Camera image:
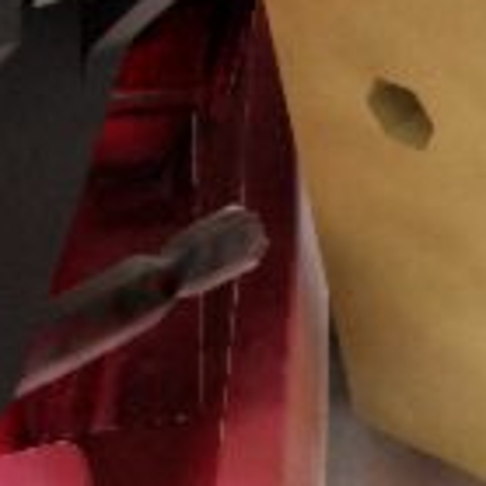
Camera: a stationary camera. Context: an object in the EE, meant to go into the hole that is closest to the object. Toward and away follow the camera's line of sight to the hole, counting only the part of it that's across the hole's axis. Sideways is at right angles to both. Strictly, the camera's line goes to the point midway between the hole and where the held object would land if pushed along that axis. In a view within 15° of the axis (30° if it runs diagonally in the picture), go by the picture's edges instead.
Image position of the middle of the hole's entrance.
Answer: (400, 114)
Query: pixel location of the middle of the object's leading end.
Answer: (249, 233)
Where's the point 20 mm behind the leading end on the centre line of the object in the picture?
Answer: (53, 331)
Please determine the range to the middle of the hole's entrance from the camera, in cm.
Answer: 21.1 cm
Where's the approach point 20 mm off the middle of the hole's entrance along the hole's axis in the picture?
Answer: (232, 252)
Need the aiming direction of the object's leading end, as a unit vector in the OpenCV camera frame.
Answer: [0.72, -0.31, 0.62]
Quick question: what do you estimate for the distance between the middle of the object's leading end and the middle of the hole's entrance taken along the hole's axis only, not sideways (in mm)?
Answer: 18.0 mm
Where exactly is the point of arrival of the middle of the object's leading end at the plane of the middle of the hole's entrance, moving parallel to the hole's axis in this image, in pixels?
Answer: (399, 110)
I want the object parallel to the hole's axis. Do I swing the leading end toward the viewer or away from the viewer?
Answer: Toward
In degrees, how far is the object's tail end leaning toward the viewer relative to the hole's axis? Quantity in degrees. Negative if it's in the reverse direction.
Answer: 9
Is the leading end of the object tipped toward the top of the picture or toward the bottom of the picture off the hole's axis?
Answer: Down
